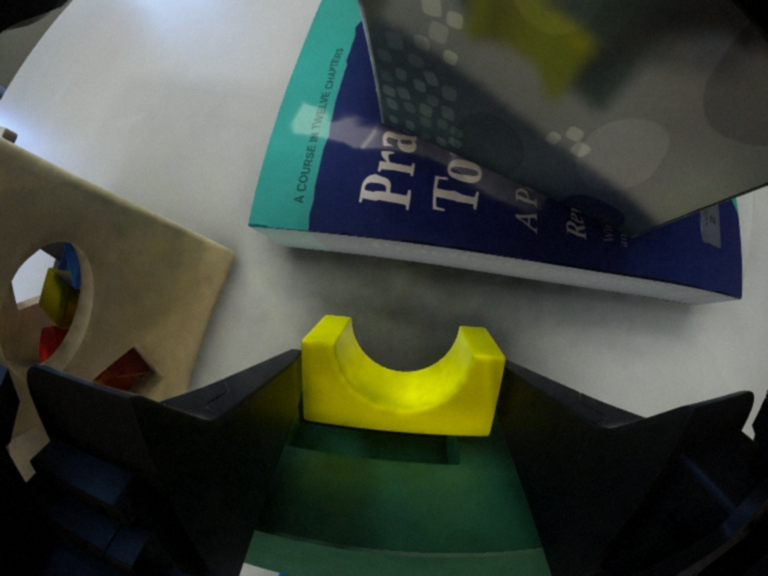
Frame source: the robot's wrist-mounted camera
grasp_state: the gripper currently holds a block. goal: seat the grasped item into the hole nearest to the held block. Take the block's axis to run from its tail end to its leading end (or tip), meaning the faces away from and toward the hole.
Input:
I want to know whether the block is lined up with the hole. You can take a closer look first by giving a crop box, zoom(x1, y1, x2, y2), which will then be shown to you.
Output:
zoom(220, 110, 680, 570)
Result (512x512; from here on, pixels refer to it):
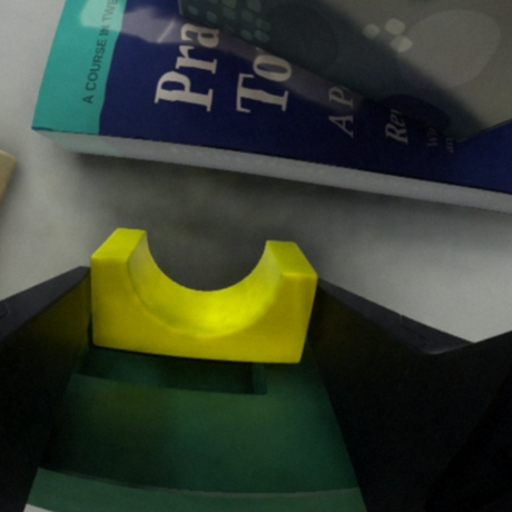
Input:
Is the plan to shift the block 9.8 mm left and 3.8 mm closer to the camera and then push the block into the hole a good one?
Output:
Not yet. Swing the block's tail end 7 degrees closer to the camera, pivoting on its leading end. Then make that move, and push it straight in.
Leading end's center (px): [198, 333]
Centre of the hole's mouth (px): [165, 351]
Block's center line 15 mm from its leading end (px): [202, 290]
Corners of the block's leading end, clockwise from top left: [116, 302], [284, 316], [300, 364], [91, 346]
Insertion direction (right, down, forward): [-0.06, 0.95, 0.30]
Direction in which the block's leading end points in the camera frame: [-0.06, 0.98, 0.19]
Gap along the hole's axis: 5.6 mm
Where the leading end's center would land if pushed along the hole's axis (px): [196, 346]
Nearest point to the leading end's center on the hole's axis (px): [166, 338]
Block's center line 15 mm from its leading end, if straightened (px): [202, 293]
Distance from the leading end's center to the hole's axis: 10.5 mm
